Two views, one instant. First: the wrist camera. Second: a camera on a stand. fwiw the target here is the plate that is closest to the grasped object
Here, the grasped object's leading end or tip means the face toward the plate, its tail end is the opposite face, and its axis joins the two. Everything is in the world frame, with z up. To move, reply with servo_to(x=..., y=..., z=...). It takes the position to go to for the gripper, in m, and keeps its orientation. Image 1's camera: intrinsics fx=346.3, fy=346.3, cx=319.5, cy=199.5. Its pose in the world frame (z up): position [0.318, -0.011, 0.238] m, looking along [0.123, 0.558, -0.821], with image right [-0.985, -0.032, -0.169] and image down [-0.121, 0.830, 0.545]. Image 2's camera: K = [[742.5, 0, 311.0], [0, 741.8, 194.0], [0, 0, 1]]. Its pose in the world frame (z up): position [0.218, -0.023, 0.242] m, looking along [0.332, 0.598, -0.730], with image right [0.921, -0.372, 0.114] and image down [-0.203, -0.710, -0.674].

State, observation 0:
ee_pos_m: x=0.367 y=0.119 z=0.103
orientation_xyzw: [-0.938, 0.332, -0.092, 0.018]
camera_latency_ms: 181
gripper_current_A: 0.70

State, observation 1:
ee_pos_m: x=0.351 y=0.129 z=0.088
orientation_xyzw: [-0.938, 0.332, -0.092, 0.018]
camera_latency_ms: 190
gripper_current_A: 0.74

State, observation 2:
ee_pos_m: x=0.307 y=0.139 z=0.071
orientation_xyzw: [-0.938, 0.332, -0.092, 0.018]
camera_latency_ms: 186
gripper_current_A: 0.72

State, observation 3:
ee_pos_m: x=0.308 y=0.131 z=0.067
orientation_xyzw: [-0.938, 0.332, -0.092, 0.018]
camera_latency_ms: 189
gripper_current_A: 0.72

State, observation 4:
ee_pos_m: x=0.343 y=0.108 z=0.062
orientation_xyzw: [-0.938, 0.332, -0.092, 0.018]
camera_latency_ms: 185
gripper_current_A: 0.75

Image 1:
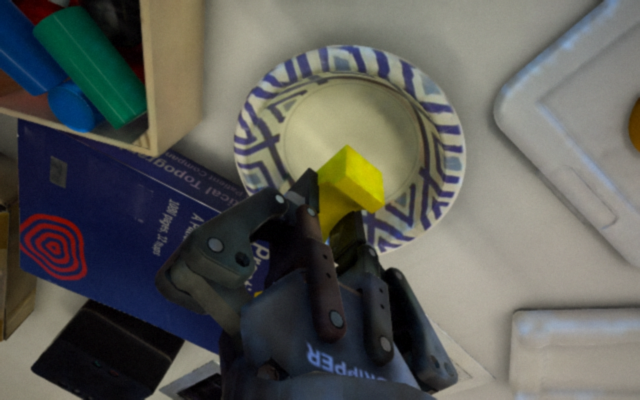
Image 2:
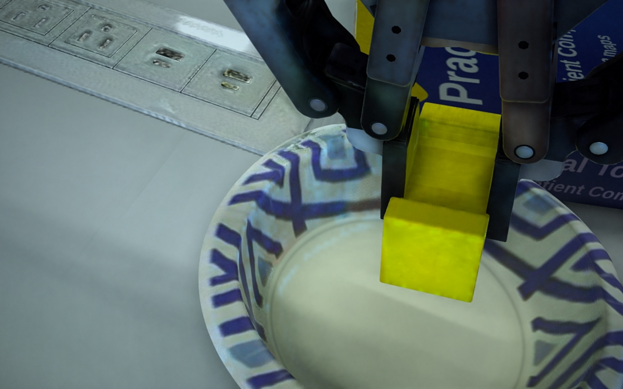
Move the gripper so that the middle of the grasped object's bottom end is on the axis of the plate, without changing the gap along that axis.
servo_to(x=0.338, y=0.107, z=0.062)
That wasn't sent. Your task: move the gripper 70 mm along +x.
servo_to(x=0.413, y=0.108, z=0.062)
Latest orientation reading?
[-0.938, 0.332, -0.092, 0.018]
